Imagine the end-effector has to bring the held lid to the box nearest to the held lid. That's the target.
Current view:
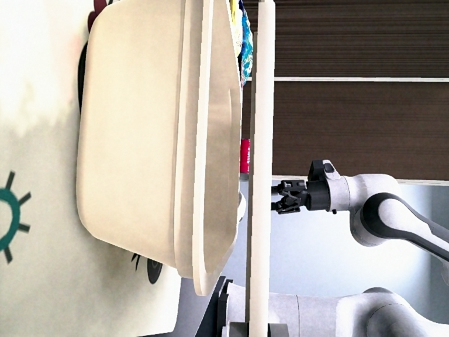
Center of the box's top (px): (230, 148)
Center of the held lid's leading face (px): (253, 184)
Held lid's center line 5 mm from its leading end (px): (262, 184)
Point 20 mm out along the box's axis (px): (267, 149)
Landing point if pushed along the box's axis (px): (229, 183)

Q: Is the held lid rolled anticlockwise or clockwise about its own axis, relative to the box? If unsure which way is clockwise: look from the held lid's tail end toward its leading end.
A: Anticlockwise

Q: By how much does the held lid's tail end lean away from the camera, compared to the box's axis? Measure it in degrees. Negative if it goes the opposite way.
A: 0

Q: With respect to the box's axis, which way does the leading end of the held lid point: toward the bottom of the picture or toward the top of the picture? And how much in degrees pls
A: 0 deg

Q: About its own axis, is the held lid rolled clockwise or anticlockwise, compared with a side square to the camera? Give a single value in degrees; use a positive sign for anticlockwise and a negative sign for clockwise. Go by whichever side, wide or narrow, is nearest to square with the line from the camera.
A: -2

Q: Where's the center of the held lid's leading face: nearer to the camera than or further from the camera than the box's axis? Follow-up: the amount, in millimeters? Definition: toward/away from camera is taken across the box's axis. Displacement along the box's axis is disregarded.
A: Hard to tell from this view: probably between 21.0 mm nearer and 3.0 mm further. A closer look or another angle would help.
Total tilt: 0 deg
